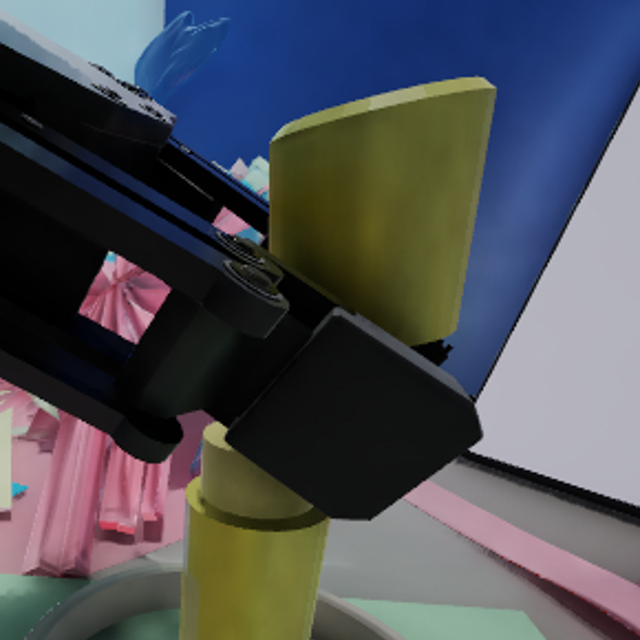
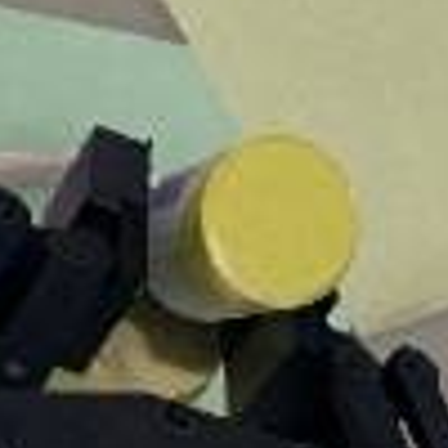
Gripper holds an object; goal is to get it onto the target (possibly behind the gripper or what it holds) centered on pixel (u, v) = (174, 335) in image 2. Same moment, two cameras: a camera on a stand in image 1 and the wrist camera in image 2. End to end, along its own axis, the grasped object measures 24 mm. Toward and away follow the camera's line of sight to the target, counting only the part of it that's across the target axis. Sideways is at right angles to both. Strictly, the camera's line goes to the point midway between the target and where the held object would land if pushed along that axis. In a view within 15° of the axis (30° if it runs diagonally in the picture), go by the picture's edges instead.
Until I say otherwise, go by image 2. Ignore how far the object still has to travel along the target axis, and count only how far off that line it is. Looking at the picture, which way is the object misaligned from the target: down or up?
Up
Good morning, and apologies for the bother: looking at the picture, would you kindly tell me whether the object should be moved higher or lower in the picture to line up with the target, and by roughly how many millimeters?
Lower, by 8.9 mm
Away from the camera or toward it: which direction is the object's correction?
Toward the camera.
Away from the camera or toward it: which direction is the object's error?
Away from the camera.
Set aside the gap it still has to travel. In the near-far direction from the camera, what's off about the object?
It's too far from the camera.
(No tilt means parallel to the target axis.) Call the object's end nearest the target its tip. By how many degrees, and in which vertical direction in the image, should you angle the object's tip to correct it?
6° down
